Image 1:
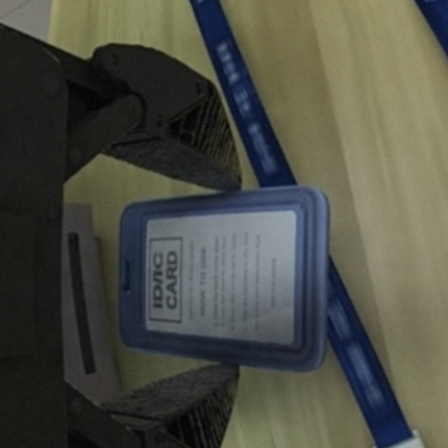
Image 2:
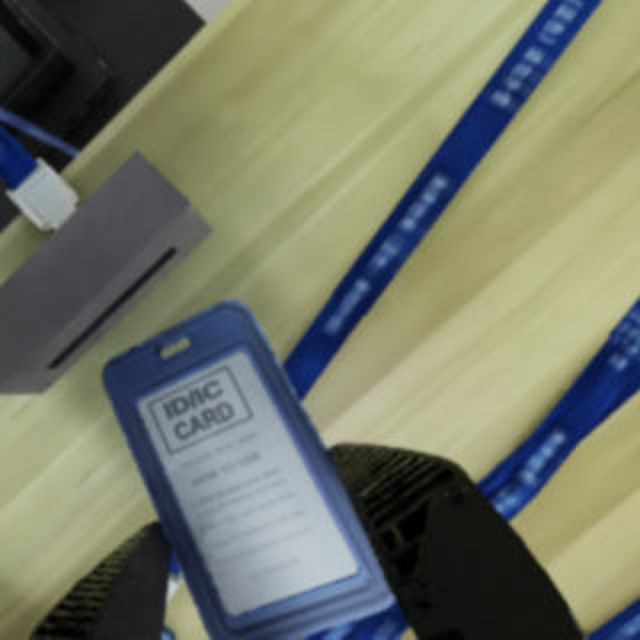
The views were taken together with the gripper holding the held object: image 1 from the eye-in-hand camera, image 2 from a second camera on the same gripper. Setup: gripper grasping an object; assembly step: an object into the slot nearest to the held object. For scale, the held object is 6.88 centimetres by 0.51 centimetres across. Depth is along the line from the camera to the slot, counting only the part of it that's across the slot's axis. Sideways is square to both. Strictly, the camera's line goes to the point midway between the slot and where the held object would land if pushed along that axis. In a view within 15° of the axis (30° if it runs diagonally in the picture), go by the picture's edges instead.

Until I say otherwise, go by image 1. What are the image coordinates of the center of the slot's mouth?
[79, 301]
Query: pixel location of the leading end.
[120, 275]
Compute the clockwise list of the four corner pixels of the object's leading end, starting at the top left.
[118, 212], [126, 212], [125, 338], [117, 339]
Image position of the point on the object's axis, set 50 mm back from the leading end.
[197, 276]
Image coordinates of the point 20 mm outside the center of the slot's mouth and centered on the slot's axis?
[95, 291]
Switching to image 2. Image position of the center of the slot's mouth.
[111, 309]
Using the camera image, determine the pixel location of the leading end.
[166, 330]
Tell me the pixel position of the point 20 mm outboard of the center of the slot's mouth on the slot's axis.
[139, 349]
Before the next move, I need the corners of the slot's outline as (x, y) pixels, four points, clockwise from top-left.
[44, 369], [172, 245], [178, 250], [54, 369]
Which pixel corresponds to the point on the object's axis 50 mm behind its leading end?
[224, 452]
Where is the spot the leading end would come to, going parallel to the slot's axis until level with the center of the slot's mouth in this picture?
[145, 303]
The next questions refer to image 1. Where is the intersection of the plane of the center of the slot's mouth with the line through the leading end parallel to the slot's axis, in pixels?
[108, 283]
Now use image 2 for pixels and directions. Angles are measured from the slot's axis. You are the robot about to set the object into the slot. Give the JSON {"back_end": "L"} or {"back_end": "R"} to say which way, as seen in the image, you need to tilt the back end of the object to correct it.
{"back_end": "R"}
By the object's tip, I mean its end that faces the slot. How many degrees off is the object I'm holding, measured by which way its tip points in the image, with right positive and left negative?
11.3°
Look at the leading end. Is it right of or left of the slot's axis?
right
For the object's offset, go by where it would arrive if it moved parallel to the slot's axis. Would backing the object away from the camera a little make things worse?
Yes
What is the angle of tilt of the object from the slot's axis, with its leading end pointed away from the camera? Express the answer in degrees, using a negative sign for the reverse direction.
-17.0
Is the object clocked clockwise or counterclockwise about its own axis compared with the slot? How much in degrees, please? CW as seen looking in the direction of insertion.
counterclockwise, 1.0 degrees
